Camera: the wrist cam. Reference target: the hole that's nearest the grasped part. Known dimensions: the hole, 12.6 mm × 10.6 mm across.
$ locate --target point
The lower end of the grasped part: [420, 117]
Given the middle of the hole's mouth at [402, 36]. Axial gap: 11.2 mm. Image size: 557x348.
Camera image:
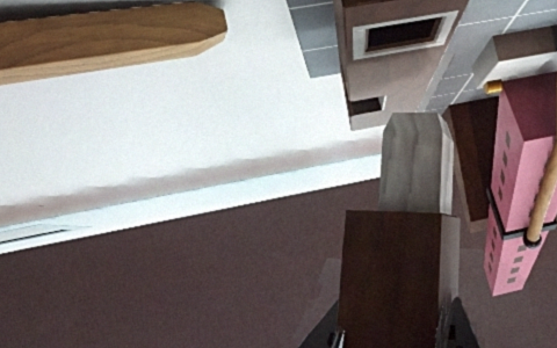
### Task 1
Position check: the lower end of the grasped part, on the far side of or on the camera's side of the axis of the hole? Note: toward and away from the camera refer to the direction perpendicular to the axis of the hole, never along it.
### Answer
far side

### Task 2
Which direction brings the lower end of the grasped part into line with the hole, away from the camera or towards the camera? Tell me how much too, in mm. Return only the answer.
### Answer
12.8 mm towards

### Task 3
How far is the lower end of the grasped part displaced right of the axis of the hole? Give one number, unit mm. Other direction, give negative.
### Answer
0.3

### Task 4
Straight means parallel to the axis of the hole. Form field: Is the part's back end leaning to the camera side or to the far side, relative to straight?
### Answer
The back end leans 2° to the camera side.

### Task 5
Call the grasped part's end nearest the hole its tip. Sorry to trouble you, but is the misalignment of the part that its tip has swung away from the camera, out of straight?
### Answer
Yes

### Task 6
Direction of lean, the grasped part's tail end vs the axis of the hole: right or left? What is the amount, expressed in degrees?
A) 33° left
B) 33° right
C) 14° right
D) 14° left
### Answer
D

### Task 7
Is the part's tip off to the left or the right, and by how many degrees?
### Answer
The right, 14°

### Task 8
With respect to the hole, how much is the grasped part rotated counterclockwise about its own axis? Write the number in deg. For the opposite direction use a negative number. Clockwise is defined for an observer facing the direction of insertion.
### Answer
17

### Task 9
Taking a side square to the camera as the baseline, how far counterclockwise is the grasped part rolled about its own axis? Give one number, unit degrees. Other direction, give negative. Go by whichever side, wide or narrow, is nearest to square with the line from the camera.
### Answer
12
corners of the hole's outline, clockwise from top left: [367, 29], [443, 17], [432, 42], [366, 54]
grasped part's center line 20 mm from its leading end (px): [414, 239]
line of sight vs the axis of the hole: 74°
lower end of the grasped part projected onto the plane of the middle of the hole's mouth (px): [408, 55]
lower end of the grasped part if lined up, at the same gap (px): [416, 105]
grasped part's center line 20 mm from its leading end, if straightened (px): [444, 236]
